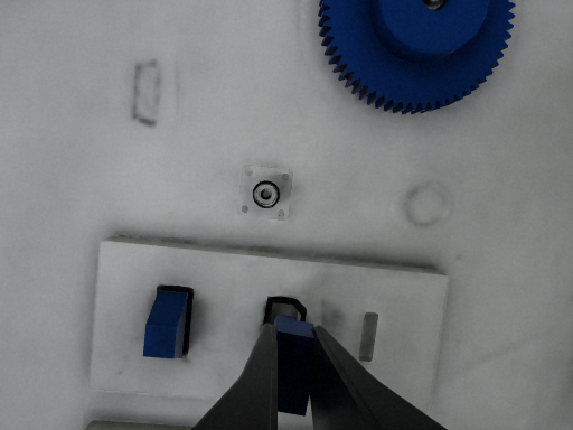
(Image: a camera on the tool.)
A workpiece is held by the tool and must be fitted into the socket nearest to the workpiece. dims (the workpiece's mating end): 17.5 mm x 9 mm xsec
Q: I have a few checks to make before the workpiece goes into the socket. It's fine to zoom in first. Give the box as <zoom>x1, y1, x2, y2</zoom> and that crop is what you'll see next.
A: <zoom>210, 290, 340, 420</zoom>
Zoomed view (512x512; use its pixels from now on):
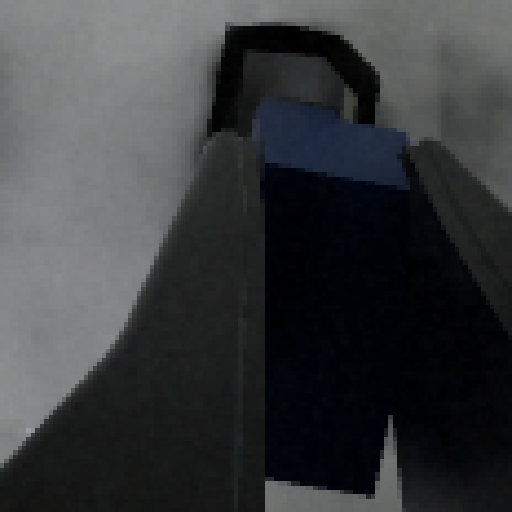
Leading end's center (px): [296, 207]
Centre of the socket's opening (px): [291, 161]
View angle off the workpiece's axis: 19°
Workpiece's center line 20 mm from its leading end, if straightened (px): [317, 323]
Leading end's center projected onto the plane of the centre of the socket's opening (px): [291, 183]

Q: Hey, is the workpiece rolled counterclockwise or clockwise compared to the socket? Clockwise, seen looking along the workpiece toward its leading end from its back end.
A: Clockwise

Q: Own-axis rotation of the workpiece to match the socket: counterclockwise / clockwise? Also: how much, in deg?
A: Counterclockwise, 5°

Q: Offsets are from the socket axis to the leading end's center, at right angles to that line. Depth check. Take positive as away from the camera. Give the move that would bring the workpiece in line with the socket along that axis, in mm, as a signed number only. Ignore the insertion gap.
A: -1.9

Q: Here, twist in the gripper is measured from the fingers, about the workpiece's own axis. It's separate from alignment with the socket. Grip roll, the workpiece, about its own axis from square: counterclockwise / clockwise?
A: Clockwise

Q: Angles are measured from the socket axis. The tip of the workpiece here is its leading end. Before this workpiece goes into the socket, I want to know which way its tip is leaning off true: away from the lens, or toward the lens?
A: Away from the lens

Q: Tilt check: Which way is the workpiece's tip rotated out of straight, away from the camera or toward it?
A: The tip is rotated 4° away from the camera.
